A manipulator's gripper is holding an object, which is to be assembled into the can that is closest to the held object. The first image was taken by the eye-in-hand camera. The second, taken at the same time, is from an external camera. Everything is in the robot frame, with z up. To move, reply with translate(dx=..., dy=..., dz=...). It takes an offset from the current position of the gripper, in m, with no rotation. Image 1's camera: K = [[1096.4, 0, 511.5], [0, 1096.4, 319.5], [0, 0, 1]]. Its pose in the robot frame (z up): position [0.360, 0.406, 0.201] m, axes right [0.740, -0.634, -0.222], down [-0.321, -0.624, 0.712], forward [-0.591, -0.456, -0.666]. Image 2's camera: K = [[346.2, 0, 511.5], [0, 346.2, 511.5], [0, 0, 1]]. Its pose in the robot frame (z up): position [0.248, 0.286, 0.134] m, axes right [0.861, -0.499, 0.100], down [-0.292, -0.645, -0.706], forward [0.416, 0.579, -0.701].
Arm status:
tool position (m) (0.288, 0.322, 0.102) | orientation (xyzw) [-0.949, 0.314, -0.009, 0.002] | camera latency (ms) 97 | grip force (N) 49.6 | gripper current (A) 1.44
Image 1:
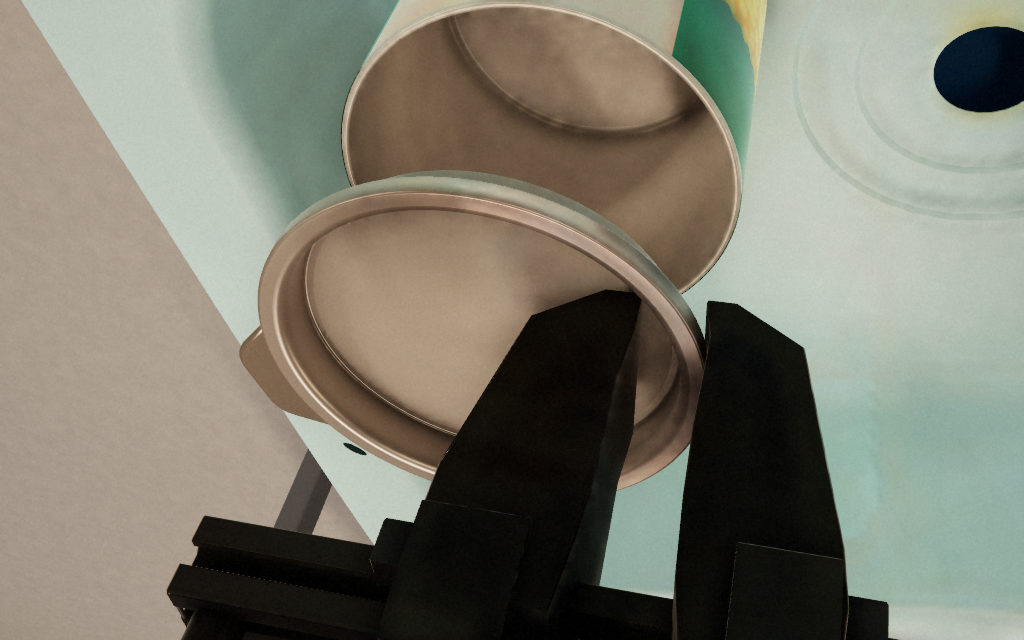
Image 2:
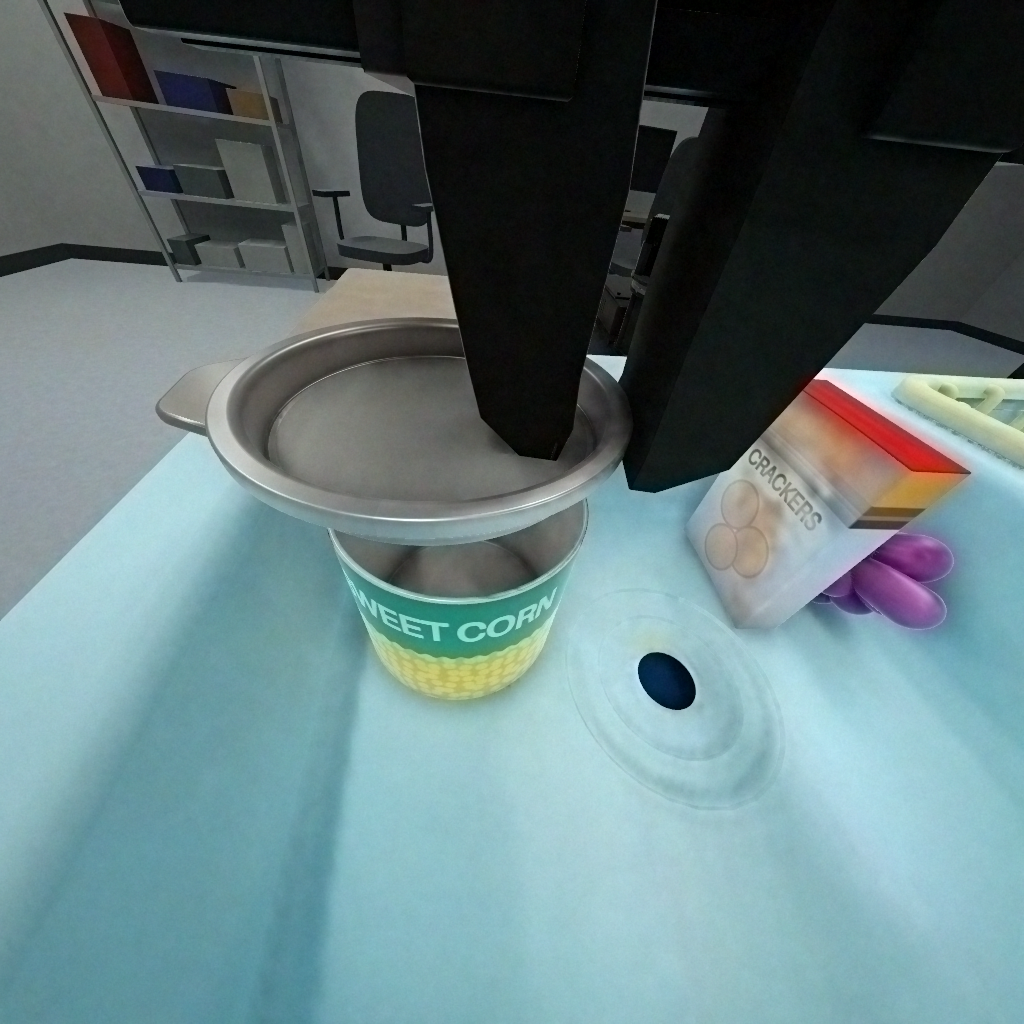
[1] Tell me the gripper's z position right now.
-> 0.102 m

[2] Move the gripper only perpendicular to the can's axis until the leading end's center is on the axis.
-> translate(dx=0.006, dy=0.005, dz=0.000)
